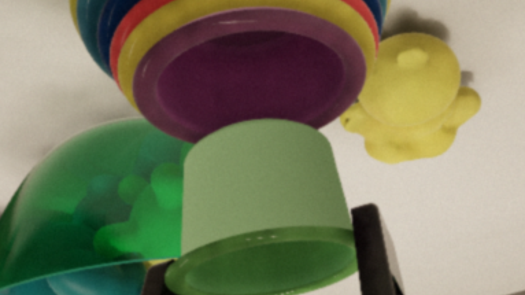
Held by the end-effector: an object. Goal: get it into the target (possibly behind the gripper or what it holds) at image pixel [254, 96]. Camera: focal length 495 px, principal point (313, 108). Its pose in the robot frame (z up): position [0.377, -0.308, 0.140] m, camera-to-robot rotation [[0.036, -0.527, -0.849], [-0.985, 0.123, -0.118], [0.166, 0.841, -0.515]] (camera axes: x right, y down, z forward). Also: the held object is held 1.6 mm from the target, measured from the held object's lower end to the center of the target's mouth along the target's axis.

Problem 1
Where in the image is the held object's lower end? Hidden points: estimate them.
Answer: (258, 154)
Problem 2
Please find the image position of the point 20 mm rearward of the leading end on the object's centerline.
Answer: (266, 215)
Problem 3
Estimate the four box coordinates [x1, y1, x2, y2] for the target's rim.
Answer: [155, 32, 349, 142]
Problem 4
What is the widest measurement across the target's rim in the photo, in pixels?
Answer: 196
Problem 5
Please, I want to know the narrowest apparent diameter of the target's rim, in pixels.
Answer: 109
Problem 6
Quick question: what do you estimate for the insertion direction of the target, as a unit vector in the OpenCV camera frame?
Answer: [-0.17, -0.84, 0.51]
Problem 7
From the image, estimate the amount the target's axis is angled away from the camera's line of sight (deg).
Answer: 57
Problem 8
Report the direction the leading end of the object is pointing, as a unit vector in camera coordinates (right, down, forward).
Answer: [-0.16, -0.81, 0.56]
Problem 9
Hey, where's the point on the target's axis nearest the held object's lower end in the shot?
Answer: (255, 101)
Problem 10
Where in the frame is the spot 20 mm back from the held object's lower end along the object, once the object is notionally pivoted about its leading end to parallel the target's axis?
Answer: (266, 217)
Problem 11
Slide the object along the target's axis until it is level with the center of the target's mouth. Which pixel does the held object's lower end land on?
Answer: (258, 150)
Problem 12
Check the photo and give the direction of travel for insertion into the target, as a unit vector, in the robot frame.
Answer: [0.00, 0.00, -1.00]
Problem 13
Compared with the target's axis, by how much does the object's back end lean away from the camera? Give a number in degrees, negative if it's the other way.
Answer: -3
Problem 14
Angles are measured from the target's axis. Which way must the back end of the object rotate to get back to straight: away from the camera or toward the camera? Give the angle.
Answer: Away from the camera, 3°
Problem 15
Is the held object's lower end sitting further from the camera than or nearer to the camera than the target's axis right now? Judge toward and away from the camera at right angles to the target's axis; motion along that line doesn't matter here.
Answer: Further
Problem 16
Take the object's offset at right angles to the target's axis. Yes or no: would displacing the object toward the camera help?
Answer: Yes
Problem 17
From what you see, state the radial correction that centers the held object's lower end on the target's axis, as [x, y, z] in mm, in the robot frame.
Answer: [30.1, -0.9, 0.0]
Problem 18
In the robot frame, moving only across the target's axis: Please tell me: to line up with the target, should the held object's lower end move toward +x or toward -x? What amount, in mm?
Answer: 30 mm +x
